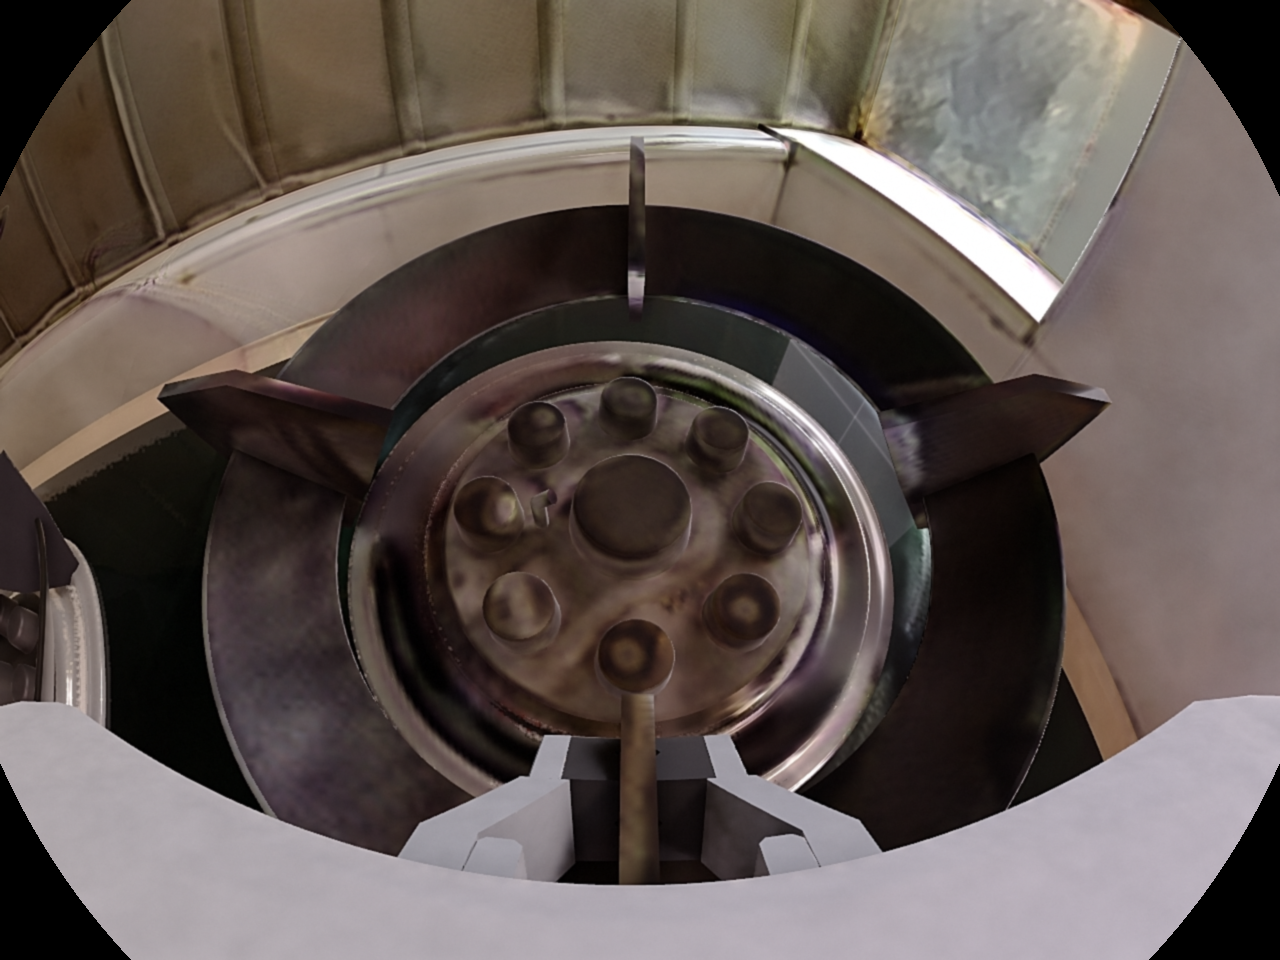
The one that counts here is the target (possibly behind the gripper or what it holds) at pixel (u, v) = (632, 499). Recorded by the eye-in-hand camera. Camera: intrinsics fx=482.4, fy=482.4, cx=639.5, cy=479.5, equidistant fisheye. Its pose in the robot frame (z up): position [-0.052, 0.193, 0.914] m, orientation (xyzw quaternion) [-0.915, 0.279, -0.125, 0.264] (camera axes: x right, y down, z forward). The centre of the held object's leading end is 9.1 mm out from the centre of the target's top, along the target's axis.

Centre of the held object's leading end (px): [635, 527]
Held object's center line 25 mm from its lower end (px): [635, 485]
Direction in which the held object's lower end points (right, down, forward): [-0.02, 0.53, 0.85]
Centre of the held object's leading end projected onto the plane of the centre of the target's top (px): [633, 540]
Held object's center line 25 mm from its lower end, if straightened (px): [641, 483]
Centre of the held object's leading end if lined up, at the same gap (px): [634, 484]

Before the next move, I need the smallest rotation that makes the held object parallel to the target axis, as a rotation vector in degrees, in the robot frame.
[1, 4, 0]

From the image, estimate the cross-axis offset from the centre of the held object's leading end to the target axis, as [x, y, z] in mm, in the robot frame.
[9.1, 13.1, 0.0]

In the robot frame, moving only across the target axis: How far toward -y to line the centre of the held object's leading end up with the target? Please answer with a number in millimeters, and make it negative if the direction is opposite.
-13.1

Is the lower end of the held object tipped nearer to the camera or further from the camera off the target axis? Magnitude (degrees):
1.9° further

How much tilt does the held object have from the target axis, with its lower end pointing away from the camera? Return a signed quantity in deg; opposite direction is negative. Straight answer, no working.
1.9

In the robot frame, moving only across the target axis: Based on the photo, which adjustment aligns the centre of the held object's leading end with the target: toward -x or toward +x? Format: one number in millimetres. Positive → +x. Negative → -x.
9.1

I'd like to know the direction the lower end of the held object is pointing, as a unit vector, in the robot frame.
[0.07, -0.02, -1.00]

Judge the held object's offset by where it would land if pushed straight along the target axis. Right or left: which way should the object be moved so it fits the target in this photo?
left

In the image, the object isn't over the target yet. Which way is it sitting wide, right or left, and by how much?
Right, 2.0 mm

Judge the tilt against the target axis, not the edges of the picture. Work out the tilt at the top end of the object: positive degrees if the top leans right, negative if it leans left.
-3.6°

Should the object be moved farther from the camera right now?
Yes
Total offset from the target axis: 16.0 mm
